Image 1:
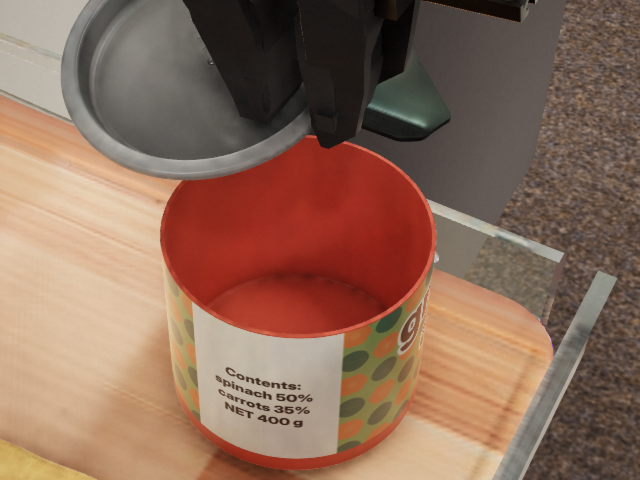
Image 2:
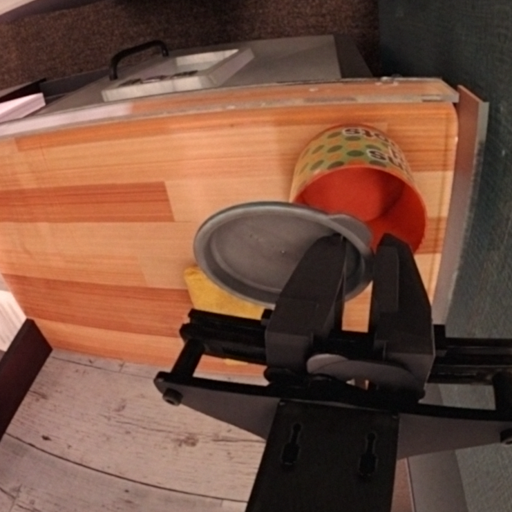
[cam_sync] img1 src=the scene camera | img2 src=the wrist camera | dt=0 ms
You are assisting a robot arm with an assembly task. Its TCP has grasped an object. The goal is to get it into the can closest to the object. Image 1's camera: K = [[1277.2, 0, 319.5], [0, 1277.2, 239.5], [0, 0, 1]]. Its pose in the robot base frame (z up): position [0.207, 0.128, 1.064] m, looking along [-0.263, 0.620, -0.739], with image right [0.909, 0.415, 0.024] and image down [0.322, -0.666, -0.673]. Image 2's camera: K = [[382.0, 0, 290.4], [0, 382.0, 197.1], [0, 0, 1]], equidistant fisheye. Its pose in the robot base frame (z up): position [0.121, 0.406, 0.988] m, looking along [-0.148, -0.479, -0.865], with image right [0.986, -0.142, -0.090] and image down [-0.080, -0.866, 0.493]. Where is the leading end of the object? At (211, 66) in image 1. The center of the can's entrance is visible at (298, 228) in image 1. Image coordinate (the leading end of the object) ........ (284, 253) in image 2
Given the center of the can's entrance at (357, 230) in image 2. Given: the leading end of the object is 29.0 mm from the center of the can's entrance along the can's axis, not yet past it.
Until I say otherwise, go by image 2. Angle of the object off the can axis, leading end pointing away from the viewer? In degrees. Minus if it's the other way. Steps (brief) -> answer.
Leading end at (284, 253)
10 mm back along its center line: (281, 276)
If it were straight, that would be at (281, 271)
The difference has a component of 6.0 px away from the viewer
At about 2.15 px/mm, that's 6.0 / 2.15 = 2.8 mm
Its rear end leans asin(2.8 / 10) = 16° that way, so its leading end points toward the viewer
Final answer: -16
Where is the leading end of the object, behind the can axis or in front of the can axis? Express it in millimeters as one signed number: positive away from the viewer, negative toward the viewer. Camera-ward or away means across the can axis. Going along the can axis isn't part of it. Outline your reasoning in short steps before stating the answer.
Image 2: leading end at (284, 253), can at (357, 230)
Image 1: leading end at (211, 66), can at (298, 228)
Let g be the gap along the axis, d the offset away from image 2's camera, and s the offset to the right in image 2
s ≈ -28.8 mm
In image 2 it looks 5.9 mm out along the axis: 0.57 g + 0.81 d + 0.12 s = 5.9
In image 1 it looks 36.1 mm out along the axis: 0.68 g - 0.63 d - 0.38 s = 36.1
Solving: g = 28.9 mm, d = -8.8 mm
Final answer: -8.8
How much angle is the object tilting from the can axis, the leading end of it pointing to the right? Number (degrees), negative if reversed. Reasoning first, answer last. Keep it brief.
Leading end at (284, 253)
10 mm back along its center line: (281, 276)
If it were straight, that would be at (281, 271)
The difference has a component of 0.9 px to the left
At about 2.84 px/mm, that's 0.9 / 2.84 = 0.3 mm
Its rear end leans asin(0.3 / 10) = 2° that way, so its leading end points to the right
Final answer: 2
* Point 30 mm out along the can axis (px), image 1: (300, 132)
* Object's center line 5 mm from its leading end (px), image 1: (206, 52)
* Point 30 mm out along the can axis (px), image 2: (361, 275)
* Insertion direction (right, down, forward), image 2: [0.09, -0.49, 0.87]
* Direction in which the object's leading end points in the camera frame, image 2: [0.11, -0.71, 0.69]
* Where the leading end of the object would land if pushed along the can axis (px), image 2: (291, 212)
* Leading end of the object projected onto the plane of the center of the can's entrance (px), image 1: (216, 159)
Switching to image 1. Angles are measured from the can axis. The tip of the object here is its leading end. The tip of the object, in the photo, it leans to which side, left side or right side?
right
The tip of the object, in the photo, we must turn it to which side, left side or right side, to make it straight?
left
